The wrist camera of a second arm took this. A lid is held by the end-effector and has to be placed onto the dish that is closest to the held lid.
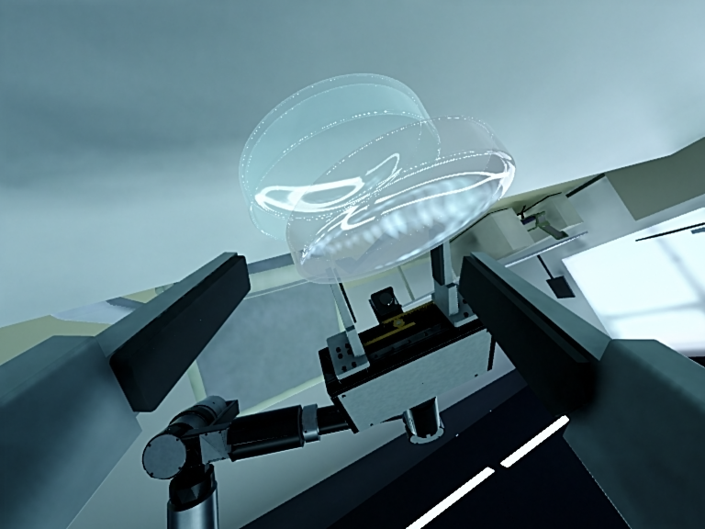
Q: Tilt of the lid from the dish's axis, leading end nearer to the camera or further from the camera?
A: further

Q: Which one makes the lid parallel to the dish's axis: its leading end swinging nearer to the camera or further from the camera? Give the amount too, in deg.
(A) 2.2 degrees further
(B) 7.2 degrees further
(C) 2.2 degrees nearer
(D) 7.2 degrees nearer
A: C

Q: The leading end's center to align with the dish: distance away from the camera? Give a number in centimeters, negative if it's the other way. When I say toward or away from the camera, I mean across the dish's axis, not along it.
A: -0.44

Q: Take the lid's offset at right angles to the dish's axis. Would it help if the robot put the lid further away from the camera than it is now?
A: No

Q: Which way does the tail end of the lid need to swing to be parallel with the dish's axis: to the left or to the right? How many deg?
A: left, 1.0 degrees

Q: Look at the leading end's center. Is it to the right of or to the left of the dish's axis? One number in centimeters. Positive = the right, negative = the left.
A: 1.55

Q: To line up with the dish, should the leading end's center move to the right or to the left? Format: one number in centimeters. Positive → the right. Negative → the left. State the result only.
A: -1.55

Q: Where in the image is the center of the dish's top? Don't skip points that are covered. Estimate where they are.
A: (349, 197)

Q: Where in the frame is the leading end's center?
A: (389, 209)

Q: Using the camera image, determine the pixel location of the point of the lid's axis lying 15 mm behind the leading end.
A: (401, 235)

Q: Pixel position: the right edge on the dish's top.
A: (441, 151)

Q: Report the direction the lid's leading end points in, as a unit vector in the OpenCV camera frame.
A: [-0.37, -0.88, 0.29]

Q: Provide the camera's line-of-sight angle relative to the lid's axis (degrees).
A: 65.5 degrees

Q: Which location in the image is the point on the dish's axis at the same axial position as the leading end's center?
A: (359, 220)
